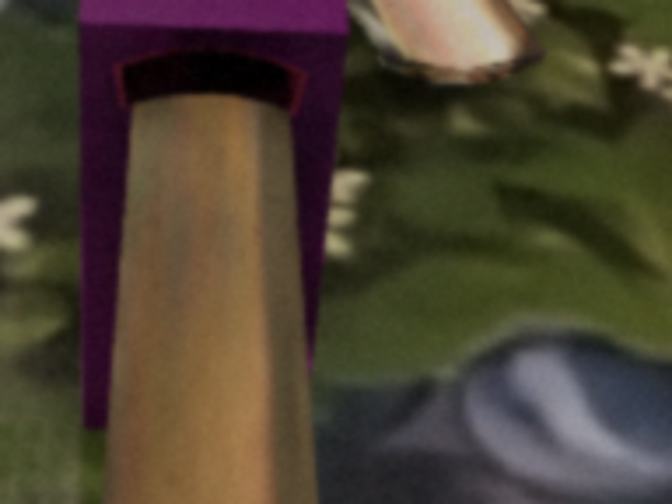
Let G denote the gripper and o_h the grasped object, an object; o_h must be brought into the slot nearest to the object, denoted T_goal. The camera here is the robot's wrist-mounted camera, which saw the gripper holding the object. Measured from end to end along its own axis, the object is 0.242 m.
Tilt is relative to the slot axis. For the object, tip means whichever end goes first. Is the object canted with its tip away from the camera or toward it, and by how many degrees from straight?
Tip away from the camera, 5°
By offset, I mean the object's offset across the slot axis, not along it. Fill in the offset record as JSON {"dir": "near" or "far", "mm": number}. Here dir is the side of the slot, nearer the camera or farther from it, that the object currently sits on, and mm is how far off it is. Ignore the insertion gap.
{"dir": "far", "mm": 2.8}
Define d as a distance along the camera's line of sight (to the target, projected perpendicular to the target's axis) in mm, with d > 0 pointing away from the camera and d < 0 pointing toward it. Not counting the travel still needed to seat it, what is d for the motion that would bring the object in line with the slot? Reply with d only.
-2.8
